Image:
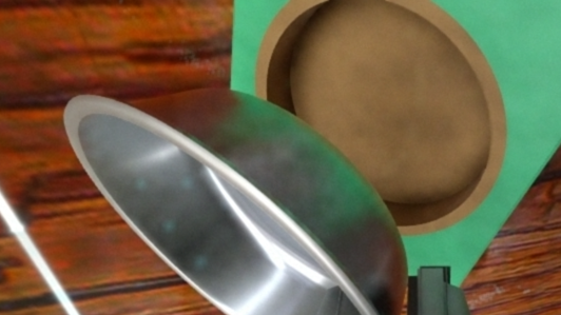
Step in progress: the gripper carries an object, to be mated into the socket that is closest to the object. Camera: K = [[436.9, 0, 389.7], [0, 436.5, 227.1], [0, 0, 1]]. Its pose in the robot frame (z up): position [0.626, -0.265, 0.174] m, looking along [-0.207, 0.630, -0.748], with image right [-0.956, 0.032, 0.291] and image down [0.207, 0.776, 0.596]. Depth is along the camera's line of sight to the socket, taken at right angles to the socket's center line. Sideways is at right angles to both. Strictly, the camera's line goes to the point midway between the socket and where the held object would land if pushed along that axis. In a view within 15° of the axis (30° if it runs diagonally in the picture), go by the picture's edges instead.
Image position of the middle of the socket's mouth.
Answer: (370, 129)
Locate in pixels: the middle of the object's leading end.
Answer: (300, 201)
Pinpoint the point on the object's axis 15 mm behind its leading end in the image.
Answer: (254, 249)
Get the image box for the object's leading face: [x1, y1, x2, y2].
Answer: [201, 88, 408, 285]
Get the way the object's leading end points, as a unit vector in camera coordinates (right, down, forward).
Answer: [0.52, -0.68, 0.51]
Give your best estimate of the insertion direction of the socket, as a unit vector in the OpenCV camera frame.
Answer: [0.37, -0.59, 0.71]
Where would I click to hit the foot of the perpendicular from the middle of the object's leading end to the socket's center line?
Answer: (301, 203)
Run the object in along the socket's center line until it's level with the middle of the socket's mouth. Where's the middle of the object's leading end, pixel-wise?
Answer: (369, 127)
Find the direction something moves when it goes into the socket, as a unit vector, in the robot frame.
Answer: [-0.63, 0.00, -0.78]
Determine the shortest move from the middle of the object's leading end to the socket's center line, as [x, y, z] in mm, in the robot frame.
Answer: [-0.1, 0.6, 0.1]
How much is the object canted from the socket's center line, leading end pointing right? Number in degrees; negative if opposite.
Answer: 1
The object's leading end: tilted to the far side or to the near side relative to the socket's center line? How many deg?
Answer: 15 degrees to the near side
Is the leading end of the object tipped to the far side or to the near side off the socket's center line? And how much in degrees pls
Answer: 15 degrees to the near side
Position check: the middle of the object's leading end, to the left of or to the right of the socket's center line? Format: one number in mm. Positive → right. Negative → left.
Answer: -0.5
